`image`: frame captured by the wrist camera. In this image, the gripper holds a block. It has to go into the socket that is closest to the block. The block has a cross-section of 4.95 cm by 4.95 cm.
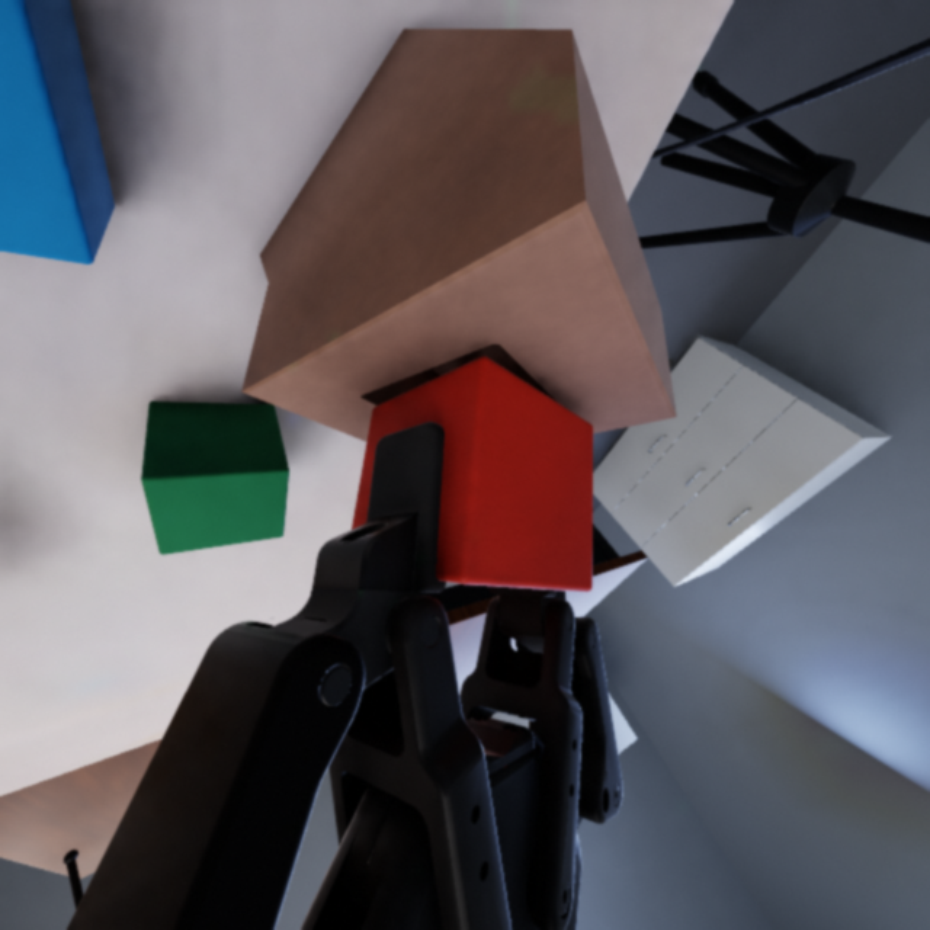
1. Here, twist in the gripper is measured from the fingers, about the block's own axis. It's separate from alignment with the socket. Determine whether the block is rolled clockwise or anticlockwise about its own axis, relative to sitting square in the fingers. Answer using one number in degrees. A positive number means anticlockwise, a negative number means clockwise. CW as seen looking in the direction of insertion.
8
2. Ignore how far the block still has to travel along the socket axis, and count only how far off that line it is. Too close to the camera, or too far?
Too close.
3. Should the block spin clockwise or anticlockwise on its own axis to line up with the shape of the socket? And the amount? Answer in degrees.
clockwise, 10 degrees
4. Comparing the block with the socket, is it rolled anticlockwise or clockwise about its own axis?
anticlockwise
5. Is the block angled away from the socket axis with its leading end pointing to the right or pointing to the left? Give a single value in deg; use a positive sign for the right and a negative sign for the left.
3
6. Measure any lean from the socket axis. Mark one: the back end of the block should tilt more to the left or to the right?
right
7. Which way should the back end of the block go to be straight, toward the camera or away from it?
Toward the camera, by 2°.
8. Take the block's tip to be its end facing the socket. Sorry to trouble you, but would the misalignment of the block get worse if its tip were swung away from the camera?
No
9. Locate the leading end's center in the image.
[481, 414]
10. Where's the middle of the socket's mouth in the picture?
[471, 408]
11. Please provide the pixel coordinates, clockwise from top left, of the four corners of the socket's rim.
[358, 396], [497, 342], [575, 419], [456, 446]
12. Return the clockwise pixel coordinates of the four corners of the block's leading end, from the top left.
[371, 406], [484, 351], [595, 423], [479, 449]
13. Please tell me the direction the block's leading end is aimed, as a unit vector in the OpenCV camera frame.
[0.10, -0.96, 0.27]
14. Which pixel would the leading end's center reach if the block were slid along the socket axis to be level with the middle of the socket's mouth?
[481, 403]
